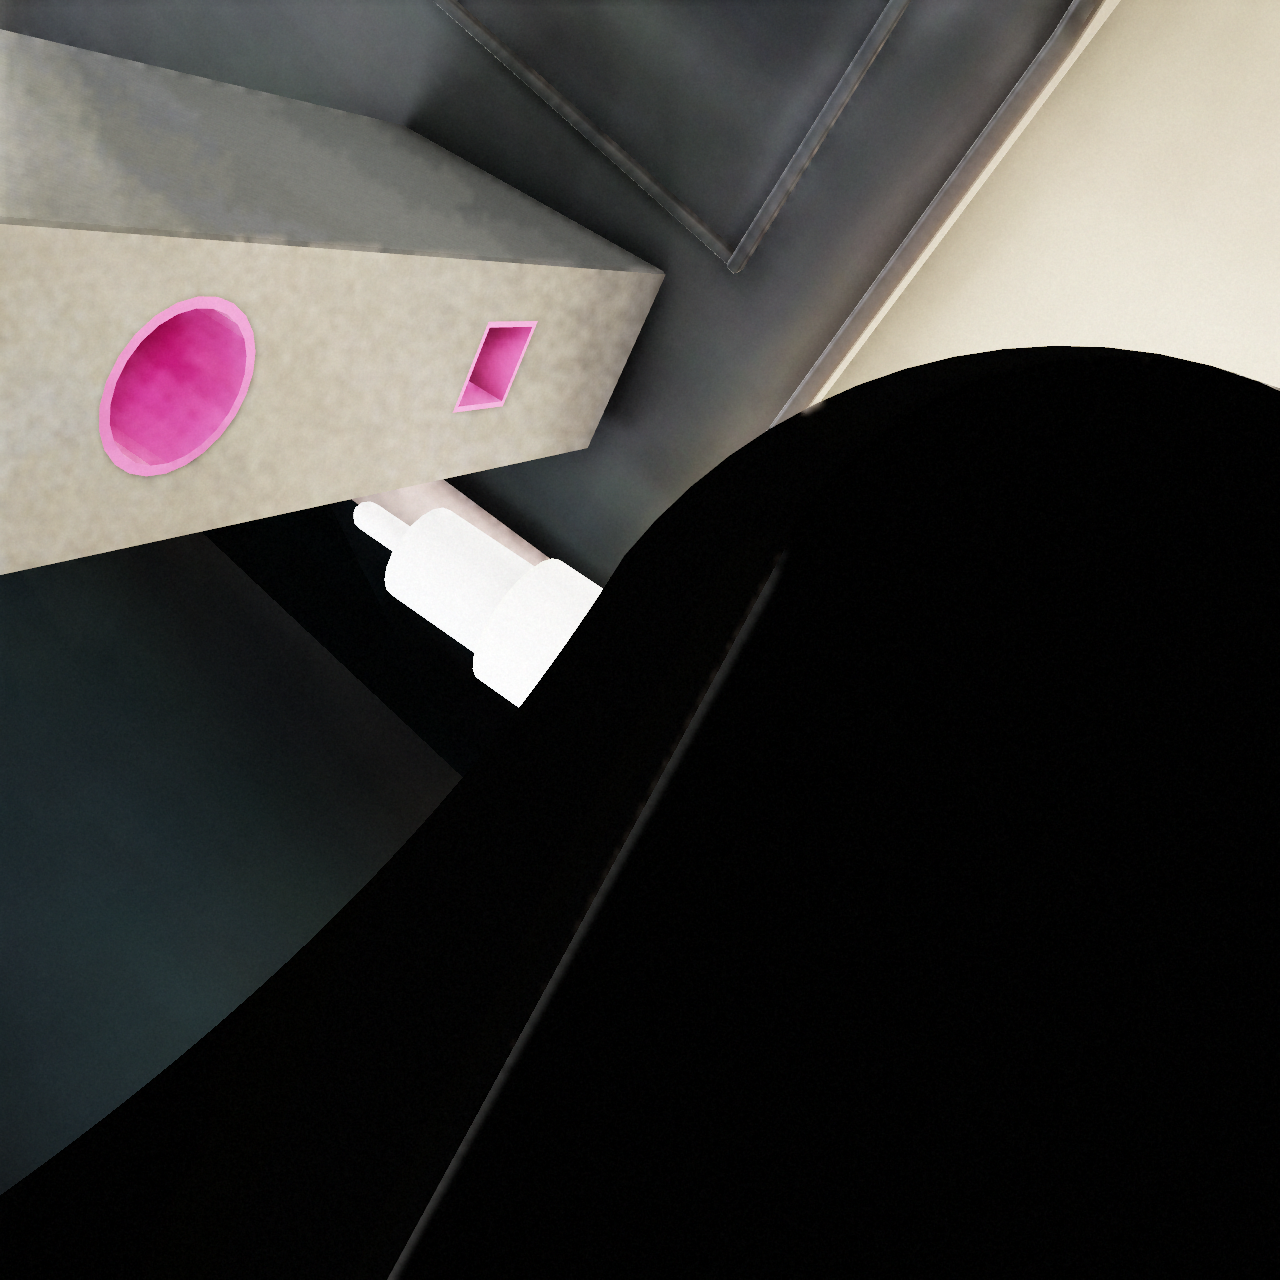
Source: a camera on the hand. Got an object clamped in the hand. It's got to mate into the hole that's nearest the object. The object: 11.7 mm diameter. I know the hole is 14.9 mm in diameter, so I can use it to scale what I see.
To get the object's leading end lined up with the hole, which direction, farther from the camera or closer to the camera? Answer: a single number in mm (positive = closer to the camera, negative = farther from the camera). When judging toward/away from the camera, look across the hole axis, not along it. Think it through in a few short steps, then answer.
Leading end at (357, 509), hole at (181, 388)
Gap along the axis ≈ 17.7 mm
Pushed straight in, it lands at (206, 408)
Its miss has a component of 31.9 px farther from the camera
Scale that way ≈ 7.26 px/mm
Offset = 31.9 / 7.26 = 4.4 mm
Final answer: 4.4

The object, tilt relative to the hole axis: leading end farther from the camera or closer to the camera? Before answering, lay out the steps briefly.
If it were straight, the object would be seen about 62° from end-on
It's seen about 61° from end-on
Its back end leans 62 - 61 = 1° closer to the camera, so its leading end points farther from the camera
Final answer: Farther

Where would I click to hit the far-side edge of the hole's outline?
(225, 418)

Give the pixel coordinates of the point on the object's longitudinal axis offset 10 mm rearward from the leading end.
(445, 569)

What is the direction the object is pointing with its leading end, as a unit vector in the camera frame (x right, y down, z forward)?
[-0.80, -0.53, 0.26]

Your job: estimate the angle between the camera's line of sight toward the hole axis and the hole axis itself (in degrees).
53

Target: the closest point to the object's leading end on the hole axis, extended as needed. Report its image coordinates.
(337, 492)
